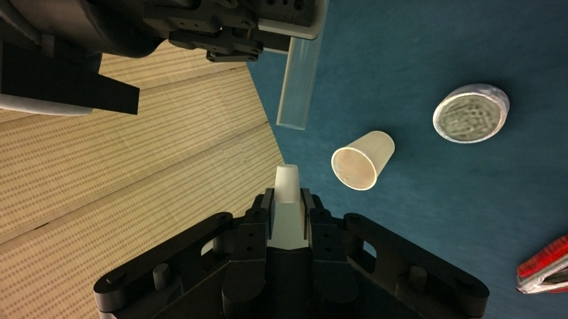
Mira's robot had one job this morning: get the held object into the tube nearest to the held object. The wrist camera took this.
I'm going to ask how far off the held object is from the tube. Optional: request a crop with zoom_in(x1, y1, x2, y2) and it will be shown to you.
zoom_in(250, 120, 360, 230)
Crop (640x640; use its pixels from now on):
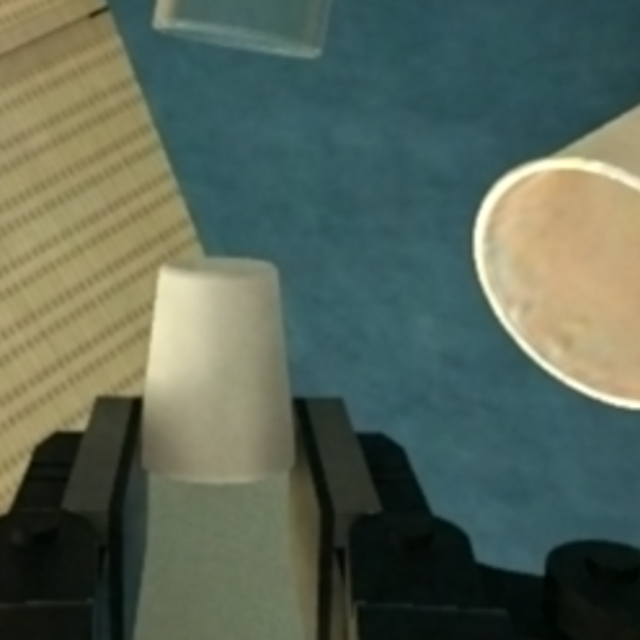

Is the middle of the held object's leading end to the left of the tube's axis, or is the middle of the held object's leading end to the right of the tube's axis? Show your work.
Leading end at (218, 264), tube at (236, 43)
Gap along the axis ≈ 28.0 mm
Pushed straight in, it lands at (257, 49)
Its miss has a component of 21.2 px to the right
Scale that way ≈ 8.0 px/mm
Offset = 21.2 / 8.0 = 2.6 mm
So: Right

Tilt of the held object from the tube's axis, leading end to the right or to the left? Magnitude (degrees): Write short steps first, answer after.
Leading end at (218, 264)
20 mm back along its center line: (216, 415)
If it were straight, that would be at (191, 412)
The difference has a component of 25.3 px to the right
At about 7.62 px/mm, that's 25.3 / 7.62 = 3.3 mm
Its back end leans asin(3.3 / 20) = 9° that way, so its leading end points to the left
So: 9° left

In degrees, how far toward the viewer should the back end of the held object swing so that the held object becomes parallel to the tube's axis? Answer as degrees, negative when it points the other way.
0
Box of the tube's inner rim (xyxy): [162, 28, 311, 57]
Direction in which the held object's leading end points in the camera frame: [0.01, -1.00, -0.10]
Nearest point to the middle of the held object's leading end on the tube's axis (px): (197, 265)
